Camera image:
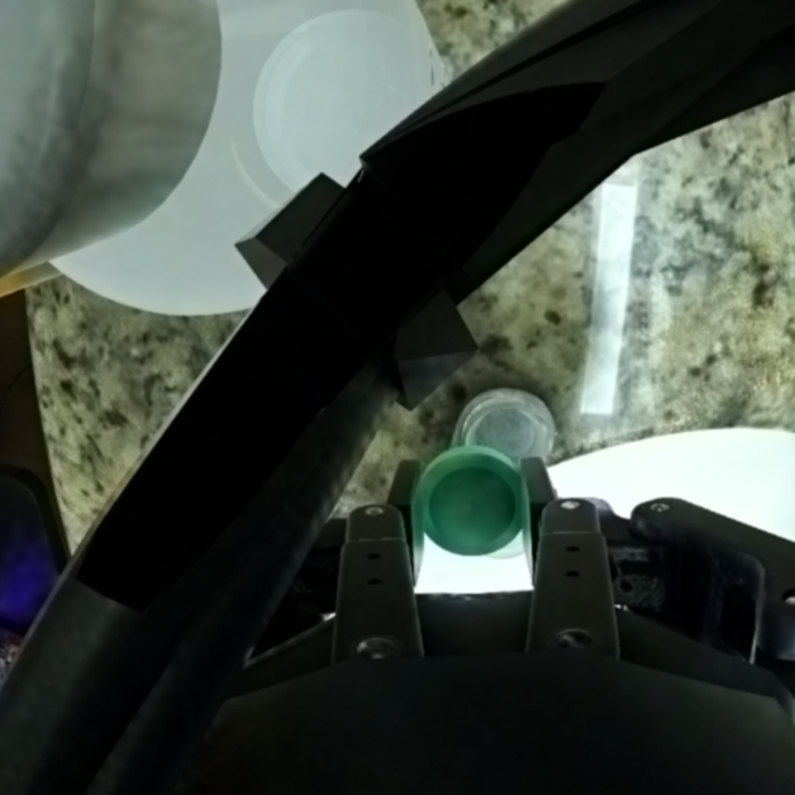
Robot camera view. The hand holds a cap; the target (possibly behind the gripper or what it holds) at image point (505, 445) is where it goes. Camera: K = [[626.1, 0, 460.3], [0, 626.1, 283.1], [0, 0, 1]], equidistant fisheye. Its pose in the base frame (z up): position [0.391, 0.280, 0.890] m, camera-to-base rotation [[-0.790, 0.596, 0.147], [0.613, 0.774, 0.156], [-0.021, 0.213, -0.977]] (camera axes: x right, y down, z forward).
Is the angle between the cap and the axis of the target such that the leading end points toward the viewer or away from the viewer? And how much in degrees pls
11° away

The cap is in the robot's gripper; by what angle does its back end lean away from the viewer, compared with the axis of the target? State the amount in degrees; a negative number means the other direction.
-11

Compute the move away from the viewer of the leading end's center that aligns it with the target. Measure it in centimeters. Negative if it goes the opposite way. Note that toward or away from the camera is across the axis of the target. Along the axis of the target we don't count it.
-0.78

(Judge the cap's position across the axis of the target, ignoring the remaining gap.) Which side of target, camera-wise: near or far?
Far.

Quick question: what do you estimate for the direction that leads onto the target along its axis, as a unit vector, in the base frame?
[0.00, 0.00, -1.00]

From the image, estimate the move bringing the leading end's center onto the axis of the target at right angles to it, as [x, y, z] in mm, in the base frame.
[-13.1, -0.4, 0.0]

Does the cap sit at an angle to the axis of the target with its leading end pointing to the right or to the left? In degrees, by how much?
1° left

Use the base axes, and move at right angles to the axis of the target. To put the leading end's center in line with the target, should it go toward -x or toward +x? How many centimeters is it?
1.31 cm -x

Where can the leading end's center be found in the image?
(471, 495)

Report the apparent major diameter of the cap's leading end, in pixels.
108

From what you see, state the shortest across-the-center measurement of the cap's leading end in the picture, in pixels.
99

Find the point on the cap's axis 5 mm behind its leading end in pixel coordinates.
(472, 502)

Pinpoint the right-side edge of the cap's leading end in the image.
(525, 492)

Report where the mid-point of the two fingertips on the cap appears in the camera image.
(471, 495)

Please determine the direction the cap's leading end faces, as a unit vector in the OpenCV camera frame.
[0.01, -0.02, 1.00]

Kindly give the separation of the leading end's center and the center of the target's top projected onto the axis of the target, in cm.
1.60

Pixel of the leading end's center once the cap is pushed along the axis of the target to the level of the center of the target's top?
(472, 468)
